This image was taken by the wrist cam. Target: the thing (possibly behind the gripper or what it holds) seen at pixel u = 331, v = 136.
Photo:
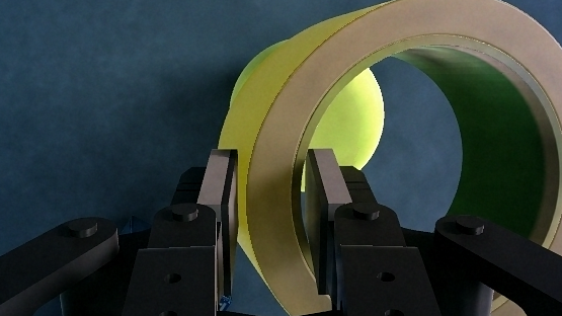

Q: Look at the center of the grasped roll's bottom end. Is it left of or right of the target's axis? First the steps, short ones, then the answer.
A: Leading end at (364, 161), target at (331, 136)
Gap along the axis ≈ 18.7 mm
Pushed straight on, it lands at (345, 145)
Its miss has a component of 14.5 px right
Scale that way ≈ 2.52 px/mm
Offset = 14.5 / 2.52 = 5.8 mm
=> Right

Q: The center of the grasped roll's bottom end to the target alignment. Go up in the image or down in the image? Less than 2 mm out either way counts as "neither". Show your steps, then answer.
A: Leading end at (364, 161), target at (331, 136)
Gap along the axis ≈ 18.7 mm
Pushed straight on, it lands at (345, 145)
Its miss has a component of 9.9 px down in the image
Scale that way ≈ 2.54 px/mm
Offset = 9.9 / 2.54 = 3.9 mm
=> Up

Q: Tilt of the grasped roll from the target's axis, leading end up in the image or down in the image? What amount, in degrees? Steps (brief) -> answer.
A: Leading end at (364, 161)
30 mm back along its center line: (404, 175)
If it were straight, that would be at (403, 193)
The difference has a component of 17.8 px up in the image
At about 3.11 px/mm, that's 17.8 / 3.11 = 5.7 mm
Its rear end leans asin(5.7 / 30) = 11° that way, so its leading end points down in the image
=> Down, 11°
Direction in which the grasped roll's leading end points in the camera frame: [-0.22, -0.11, 0.97]
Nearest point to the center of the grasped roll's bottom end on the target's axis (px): (349, 152)
